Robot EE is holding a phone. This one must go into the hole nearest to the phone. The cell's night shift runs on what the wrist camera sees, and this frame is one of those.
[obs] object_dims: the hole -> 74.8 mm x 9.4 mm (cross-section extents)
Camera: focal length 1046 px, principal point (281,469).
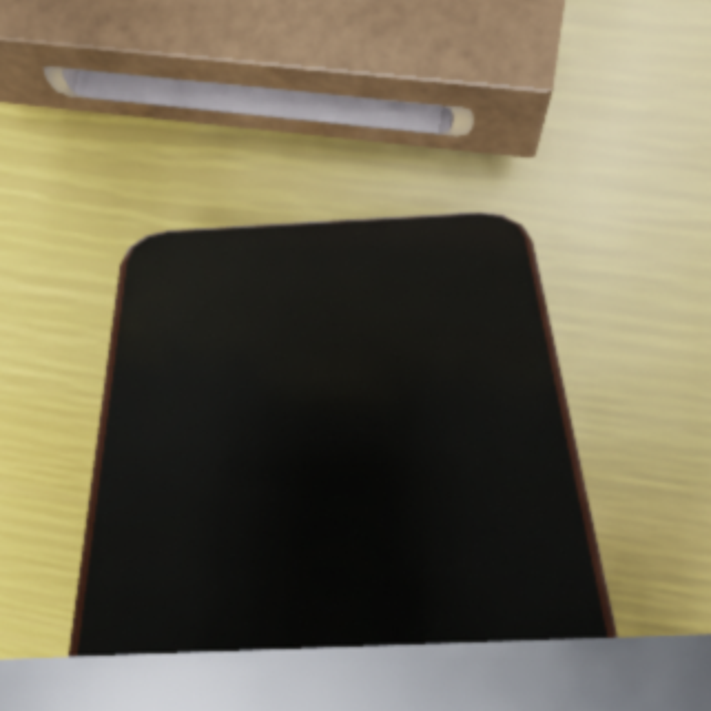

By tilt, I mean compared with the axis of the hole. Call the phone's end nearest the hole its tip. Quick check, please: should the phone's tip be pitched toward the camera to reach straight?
Yes
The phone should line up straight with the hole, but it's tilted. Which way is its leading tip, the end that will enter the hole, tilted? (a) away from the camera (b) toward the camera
a
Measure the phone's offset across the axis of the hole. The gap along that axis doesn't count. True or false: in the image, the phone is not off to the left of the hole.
True
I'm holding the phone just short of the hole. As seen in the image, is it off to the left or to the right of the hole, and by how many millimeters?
To the right, 17 mm
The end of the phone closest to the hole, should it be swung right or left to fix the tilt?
It should be swung right.
